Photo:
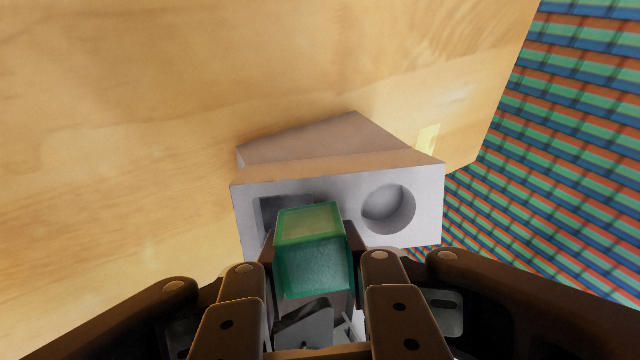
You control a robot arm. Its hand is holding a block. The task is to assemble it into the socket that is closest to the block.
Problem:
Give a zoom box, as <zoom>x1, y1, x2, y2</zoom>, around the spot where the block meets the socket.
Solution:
<zoom>230, 140, 400, 310</zoom>
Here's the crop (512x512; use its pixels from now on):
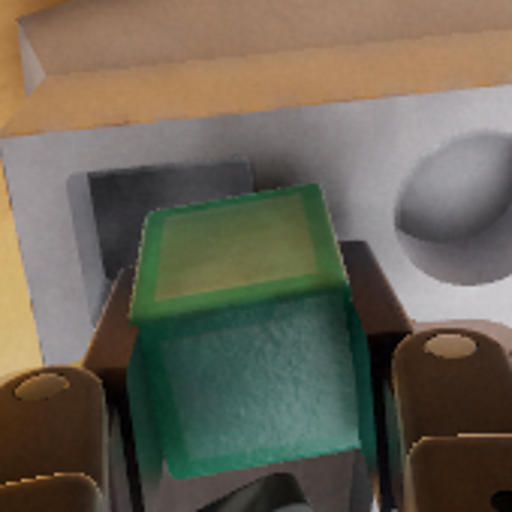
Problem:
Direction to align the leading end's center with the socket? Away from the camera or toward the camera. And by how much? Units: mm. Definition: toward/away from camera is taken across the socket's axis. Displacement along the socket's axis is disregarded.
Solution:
2.2 mm toward
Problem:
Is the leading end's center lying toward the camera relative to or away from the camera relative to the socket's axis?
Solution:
away
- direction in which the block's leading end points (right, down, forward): [-0.07, -0.37, 0.93]
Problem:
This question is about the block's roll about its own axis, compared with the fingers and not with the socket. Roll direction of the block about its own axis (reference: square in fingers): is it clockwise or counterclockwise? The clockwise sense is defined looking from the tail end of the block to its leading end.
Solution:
counterclockwise
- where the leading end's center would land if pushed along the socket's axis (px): (246, 257)
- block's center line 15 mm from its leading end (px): (250, 322)
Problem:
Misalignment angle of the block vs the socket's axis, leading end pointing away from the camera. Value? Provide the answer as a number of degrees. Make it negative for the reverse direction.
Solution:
-5
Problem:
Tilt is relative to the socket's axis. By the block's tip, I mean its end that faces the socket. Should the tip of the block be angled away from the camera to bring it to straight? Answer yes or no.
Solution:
yes
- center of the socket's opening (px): (168, 244)
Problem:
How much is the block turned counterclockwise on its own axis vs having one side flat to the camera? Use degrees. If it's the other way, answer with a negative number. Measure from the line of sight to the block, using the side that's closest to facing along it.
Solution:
6
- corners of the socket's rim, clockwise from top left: (63, 174), (249, 154), (265, 310), (92, 330)
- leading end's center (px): (246, 266)
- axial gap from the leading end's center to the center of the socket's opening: 3.3 mm
